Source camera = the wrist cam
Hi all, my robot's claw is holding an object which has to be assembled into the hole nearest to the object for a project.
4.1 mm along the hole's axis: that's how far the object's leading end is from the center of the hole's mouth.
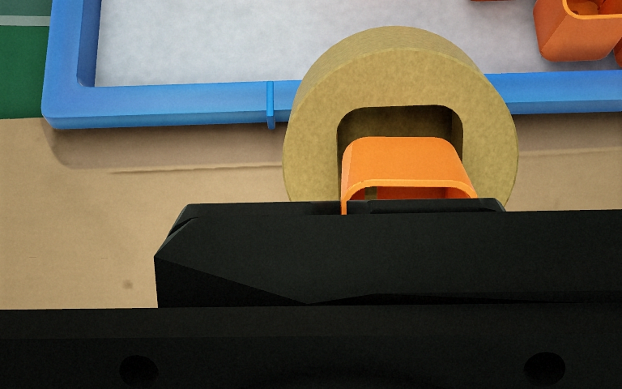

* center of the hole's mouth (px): [399, 166]
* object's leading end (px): [398, 188]
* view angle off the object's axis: 22°
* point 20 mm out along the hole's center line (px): [405, 193]
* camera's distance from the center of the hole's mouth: 19.9 cm
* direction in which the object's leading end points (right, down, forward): [0.05, -0.38, 0.93]
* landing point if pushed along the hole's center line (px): [397, 183]

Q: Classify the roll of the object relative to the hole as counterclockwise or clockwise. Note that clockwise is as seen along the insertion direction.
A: clockwise

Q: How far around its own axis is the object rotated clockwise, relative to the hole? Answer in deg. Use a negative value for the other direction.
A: 2

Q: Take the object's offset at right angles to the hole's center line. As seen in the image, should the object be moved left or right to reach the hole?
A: Right

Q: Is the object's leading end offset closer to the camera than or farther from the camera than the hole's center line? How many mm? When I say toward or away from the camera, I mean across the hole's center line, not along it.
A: farther, 4.9 mm

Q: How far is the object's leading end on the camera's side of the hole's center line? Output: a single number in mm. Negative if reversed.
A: -4.9
